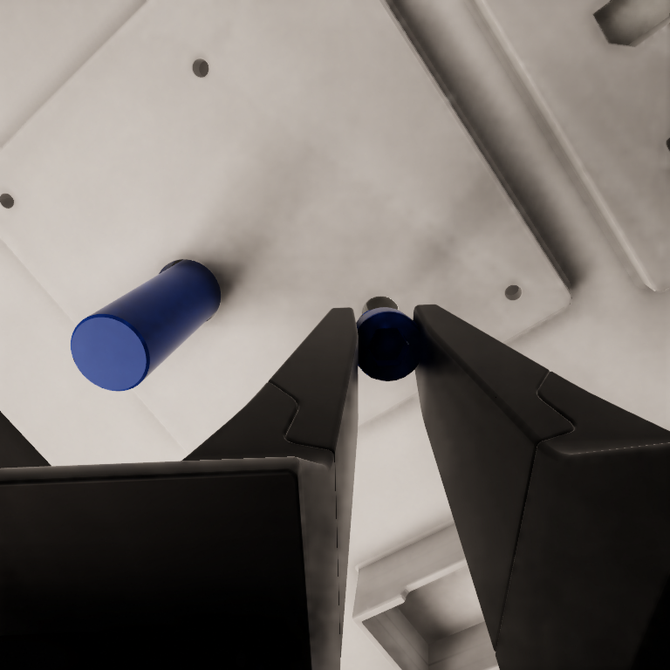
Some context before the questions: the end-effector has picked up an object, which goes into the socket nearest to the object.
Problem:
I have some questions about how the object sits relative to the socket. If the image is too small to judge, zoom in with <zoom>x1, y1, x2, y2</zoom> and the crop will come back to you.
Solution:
<zoom>280, 260, 470, 450</zoom>
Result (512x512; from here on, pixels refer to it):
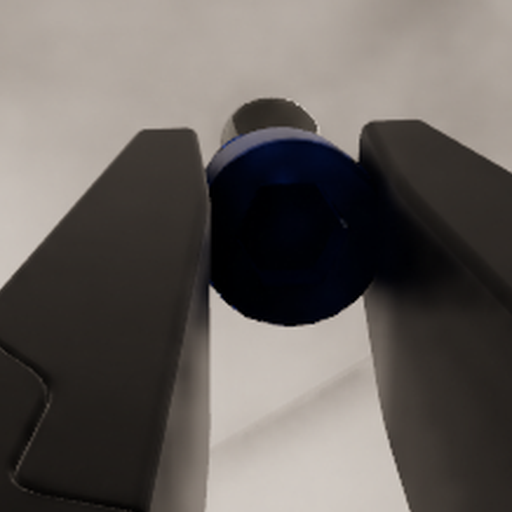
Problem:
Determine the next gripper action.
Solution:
Swing the object's tail end 6.7° to the left and 14.3° further from the camera, pivoting on its leading end. Move the object 1 mm to the right and 2 mm further from the camera. Then push it straight in.
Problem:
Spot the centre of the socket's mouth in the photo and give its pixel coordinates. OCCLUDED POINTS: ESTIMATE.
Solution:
[271, 144]
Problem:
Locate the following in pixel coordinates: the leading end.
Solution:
[253, 180]
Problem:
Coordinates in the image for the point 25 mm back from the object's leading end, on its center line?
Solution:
[286, 226]
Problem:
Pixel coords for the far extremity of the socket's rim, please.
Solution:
[261, 189]
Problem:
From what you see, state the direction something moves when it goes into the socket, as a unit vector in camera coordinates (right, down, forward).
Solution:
[0.14, -0.35, 0.93]
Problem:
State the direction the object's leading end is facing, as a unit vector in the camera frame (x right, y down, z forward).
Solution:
[-0.02, -0.14, 0.99]
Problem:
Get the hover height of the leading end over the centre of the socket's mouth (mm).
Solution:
14 mm
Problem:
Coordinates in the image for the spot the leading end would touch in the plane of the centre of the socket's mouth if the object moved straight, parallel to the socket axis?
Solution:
[265, 127]
